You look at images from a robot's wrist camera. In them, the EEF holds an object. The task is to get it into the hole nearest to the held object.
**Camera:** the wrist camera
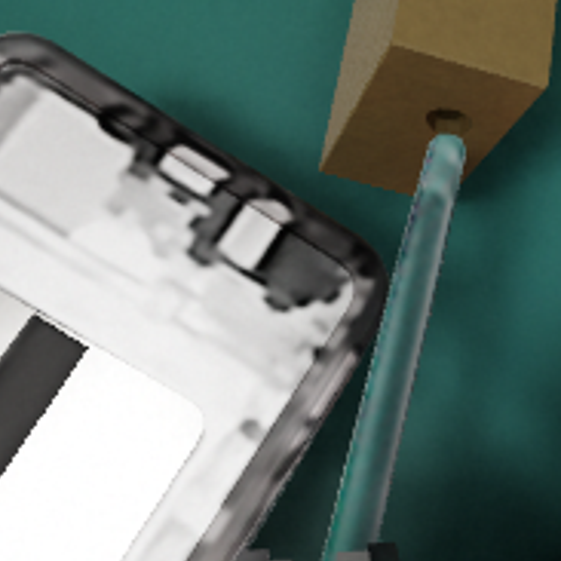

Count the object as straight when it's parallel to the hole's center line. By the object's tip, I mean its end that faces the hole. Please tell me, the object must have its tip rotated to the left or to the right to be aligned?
To the left.
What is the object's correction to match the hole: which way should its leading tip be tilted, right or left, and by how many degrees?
Left, 5 degrees
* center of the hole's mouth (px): (449, 122)
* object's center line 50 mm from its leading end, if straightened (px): (398, 497)
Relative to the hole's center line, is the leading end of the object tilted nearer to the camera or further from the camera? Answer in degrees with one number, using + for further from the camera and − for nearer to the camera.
-6
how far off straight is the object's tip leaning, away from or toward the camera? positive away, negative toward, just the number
-6°
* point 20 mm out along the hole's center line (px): (432, 239)
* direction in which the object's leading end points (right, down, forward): [0.24, -0.89, 0.38]
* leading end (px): (450, 141)
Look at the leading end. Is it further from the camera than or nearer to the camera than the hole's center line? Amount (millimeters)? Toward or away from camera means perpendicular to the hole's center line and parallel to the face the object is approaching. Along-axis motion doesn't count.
nearer, 10 mm
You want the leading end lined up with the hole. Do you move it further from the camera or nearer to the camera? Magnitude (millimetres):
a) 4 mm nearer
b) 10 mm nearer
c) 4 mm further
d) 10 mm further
d
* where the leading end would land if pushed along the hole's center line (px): (457, 92)
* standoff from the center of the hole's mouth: 8 mm
